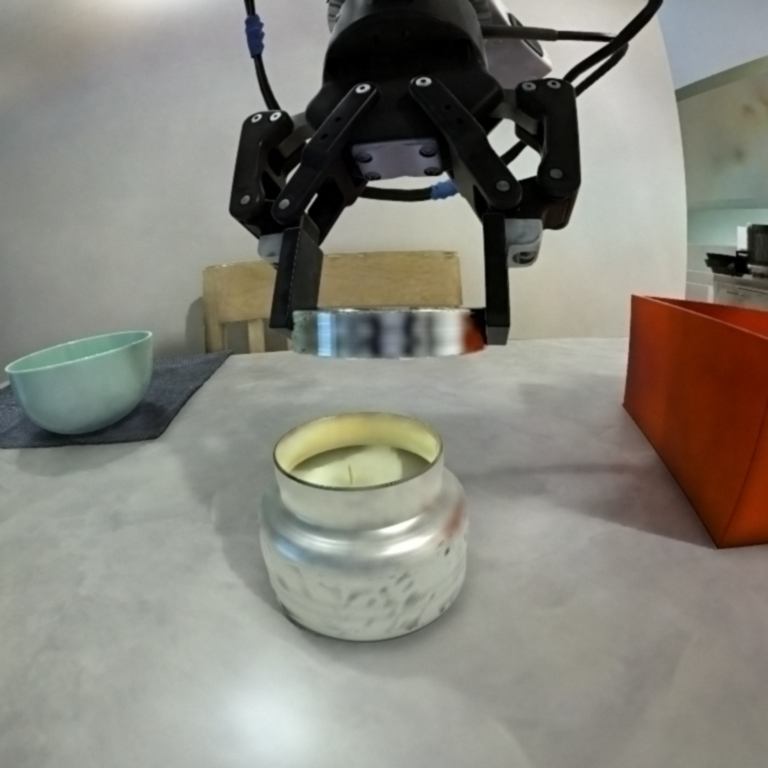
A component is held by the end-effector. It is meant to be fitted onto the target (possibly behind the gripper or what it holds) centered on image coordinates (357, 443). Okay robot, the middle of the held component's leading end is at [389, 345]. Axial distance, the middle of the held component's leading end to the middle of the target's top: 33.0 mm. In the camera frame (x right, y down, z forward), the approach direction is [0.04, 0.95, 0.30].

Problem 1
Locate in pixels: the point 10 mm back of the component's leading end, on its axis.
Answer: [389, 315]
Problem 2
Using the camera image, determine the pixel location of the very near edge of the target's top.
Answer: [355, 490]
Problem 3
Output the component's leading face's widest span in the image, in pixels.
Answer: 196 px
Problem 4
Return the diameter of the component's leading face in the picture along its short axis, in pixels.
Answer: 24 px
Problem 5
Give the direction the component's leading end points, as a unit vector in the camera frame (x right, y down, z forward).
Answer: [0.02, 0.98, 0.21]
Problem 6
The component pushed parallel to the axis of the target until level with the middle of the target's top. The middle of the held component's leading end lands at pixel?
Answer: [392, 437]
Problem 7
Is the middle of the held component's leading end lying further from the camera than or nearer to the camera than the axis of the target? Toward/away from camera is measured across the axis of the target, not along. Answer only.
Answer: further
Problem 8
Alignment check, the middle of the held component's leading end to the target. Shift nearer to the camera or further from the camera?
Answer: nearer
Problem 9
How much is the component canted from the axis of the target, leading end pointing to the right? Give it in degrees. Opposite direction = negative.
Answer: -1
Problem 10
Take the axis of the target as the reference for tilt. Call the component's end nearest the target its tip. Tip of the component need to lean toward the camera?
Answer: No
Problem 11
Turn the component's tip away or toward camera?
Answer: away
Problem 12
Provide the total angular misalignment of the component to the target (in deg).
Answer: 5°
